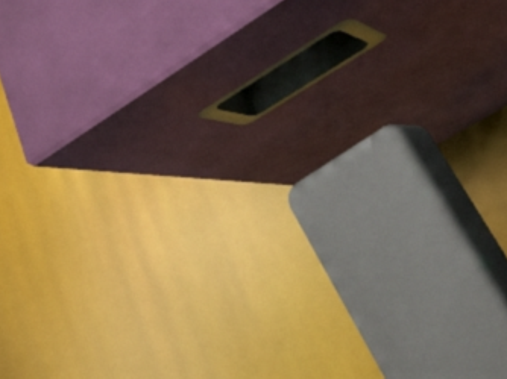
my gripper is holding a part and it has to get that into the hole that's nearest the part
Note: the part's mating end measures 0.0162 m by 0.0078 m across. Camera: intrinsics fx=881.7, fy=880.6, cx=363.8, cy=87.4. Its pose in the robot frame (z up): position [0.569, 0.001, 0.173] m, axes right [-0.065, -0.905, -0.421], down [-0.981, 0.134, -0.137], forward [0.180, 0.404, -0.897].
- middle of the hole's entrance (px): (293, 75)
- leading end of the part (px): (347, 153)
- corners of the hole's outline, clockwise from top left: (212, 108), (337, 28), (371, 43), (254, 116)
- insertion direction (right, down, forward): [-0.40, -0.86, 0.32]
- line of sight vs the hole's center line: 69°

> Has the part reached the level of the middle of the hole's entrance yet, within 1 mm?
no
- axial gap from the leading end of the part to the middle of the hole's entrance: 10.4 mm
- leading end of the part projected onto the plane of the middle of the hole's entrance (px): (311, 73)
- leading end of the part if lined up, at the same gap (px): (329, 157)

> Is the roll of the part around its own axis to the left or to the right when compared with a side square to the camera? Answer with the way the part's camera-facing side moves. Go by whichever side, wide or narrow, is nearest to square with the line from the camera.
left

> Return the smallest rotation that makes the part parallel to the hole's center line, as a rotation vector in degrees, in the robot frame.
[-1, 2, -5]

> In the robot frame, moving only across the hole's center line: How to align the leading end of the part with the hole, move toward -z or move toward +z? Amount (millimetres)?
+z, 2.3 mm

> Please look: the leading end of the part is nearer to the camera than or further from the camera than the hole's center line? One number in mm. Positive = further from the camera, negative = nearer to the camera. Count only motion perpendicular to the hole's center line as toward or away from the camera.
1.6

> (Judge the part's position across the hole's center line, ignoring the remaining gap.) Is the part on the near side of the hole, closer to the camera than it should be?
No

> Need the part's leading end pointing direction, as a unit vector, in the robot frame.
[0.89, 0.46, 0.04]

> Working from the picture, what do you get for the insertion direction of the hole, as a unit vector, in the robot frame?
[0.93, 0.38, 0.00]

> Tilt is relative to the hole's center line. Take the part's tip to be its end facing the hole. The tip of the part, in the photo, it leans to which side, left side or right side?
left

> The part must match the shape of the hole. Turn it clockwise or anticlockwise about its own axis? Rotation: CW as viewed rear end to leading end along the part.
clockwise
